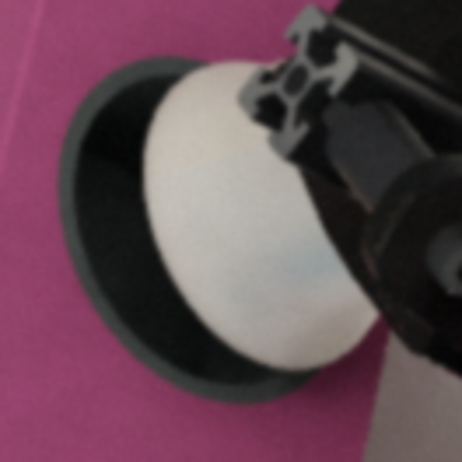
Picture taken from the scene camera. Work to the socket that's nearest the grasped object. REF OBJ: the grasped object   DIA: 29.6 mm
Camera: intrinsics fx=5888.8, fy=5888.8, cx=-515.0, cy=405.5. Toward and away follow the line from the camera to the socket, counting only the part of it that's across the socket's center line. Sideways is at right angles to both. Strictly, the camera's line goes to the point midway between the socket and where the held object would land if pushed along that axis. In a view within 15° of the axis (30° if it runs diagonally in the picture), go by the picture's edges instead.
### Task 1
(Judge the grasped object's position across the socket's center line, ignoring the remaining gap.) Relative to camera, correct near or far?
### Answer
Near
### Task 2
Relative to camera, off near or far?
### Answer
Far
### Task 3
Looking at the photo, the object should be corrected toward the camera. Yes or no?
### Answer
Yes
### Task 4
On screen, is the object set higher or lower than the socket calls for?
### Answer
lower
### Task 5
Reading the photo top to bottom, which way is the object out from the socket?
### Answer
Toward the bottom
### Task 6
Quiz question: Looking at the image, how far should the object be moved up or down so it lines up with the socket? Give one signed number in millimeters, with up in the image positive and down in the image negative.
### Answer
+1.3 mm
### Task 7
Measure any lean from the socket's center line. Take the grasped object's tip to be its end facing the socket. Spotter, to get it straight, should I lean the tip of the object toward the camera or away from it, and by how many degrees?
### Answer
Away from the camera, 7°
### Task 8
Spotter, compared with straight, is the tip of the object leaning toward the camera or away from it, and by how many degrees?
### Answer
Toward the camera, 7°
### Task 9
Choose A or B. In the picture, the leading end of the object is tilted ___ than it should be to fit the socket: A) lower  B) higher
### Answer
B
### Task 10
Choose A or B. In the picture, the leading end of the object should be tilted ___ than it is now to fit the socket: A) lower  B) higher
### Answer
A
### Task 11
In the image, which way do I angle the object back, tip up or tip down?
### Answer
Tip down
